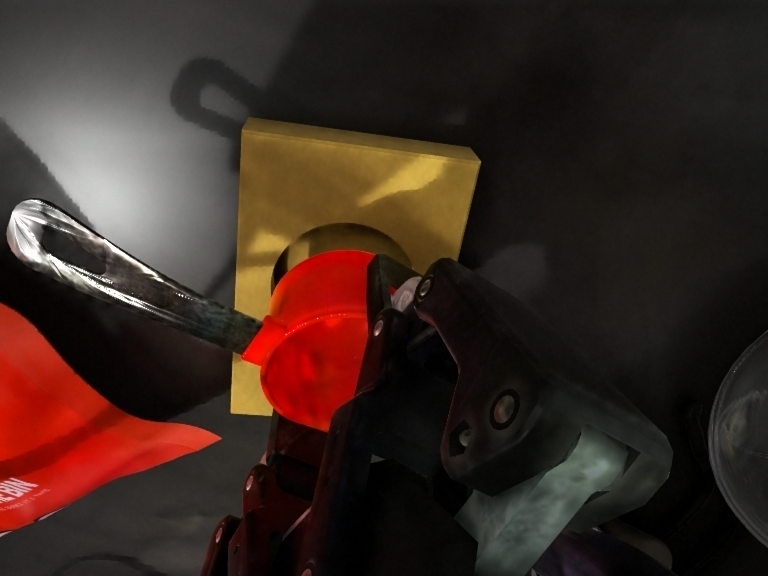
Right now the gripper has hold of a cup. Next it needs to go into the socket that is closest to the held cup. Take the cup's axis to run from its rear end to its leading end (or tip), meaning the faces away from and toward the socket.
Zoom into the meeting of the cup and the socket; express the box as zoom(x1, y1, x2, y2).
zoom(160, 150, 440, 430)
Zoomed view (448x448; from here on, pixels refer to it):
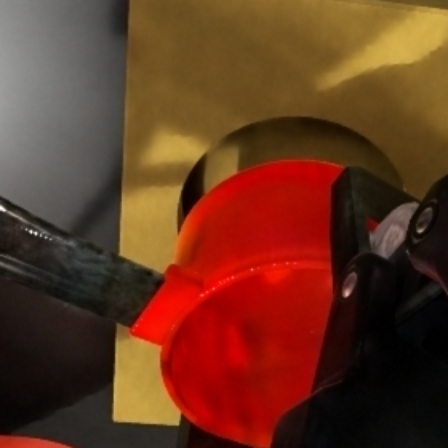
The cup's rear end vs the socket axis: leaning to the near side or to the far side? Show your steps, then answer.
Leading end at (296, 250)
30 mm back along its center line: (301, 351)
If it were straight, that would be at (299, 330)
The difference has a component of 21.9 px to the far side
At about 4.29 px/mm, that's 21.9 / 4.29 = 5.1 mm
Its rear end leans asin(5.1 / 30) = 10° that way, so its leading end points to the near side
So: far side
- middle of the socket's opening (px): (294, 224)
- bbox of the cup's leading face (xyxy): [180, 155, 409, 331]
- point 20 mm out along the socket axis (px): (296, 270)
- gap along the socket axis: 11.2 mm
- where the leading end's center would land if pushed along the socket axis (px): (295, 224)
